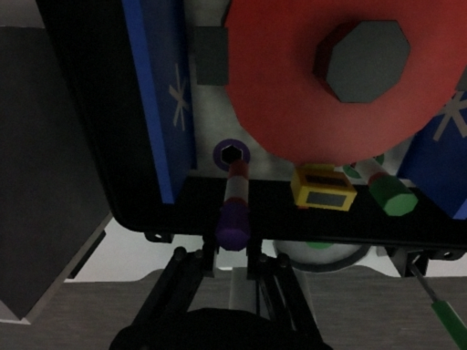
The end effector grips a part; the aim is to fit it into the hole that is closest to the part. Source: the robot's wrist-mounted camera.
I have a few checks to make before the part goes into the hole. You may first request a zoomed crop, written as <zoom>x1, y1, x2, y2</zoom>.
<zoom>180, 110, 280, 210</zoom>
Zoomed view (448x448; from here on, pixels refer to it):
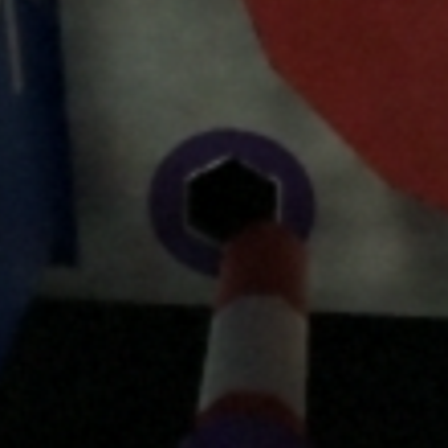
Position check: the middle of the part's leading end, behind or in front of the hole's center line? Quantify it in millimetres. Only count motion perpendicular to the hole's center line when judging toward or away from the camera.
behind, 1.9 mm
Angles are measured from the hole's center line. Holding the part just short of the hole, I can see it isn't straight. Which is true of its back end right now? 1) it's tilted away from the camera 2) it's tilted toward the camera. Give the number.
1
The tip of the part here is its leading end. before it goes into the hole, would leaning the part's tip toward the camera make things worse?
yes
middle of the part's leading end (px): [268, 236]
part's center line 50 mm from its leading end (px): [252, 407]
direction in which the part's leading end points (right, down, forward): [0.07, -0.55, 0.83]
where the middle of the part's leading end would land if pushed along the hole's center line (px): [270, 222]
